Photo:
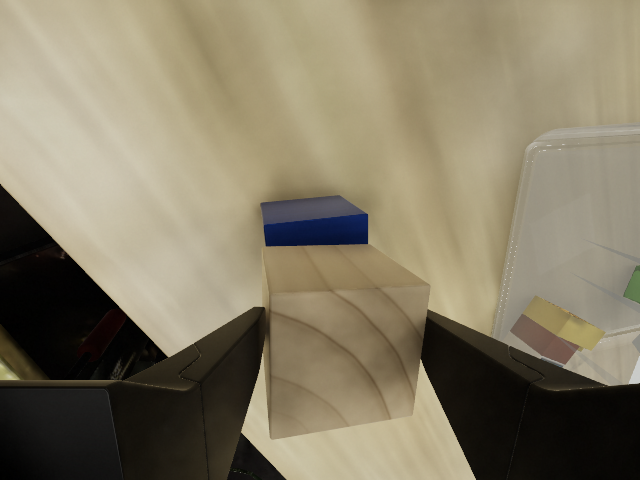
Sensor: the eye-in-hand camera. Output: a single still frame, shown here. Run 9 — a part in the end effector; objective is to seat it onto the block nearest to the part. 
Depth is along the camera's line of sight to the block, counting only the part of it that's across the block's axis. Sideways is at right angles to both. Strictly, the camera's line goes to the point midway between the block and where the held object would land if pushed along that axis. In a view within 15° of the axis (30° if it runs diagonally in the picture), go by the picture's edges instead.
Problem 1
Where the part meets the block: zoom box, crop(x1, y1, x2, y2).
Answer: crop(160, 80, 480, 400)
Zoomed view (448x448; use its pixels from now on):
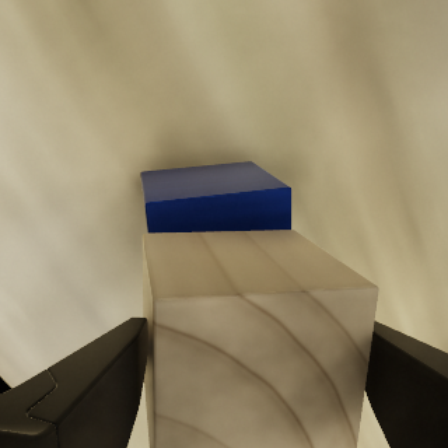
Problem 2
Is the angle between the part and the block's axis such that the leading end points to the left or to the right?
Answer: left
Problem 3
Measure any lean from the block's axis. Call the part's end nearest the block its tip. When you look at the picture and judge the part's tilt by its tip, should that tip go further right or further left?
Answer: The tip should go further right.
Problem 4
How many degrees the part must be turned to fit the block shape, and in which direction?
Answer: 6.3° counterclockwise
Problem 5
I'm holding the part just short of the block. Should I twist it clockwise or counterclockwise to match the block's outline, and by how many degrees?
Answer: Counterclockwise, 6.3 degrees.
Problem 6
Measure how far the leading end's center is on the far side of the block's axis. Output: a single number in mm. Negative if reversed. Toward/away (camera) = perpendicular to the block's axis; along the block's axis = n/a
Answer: 7
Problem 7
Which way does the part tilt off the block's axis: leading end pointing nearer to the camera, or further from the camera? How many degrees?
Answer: further, 3.9°
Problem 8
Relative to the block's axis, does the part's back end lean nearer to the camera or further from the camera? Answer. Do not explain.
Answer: nearer
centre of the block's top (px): (224,263)
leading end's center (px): (219,302)
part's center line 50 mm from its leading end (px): (266,395)
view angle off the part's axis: 28.1°
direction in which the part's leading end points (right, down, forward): [-0.23, -0.25, 0.94]
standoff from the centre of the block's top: 10 mm
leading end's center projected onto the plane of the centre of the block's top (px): (213,288)
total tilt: 4.6°
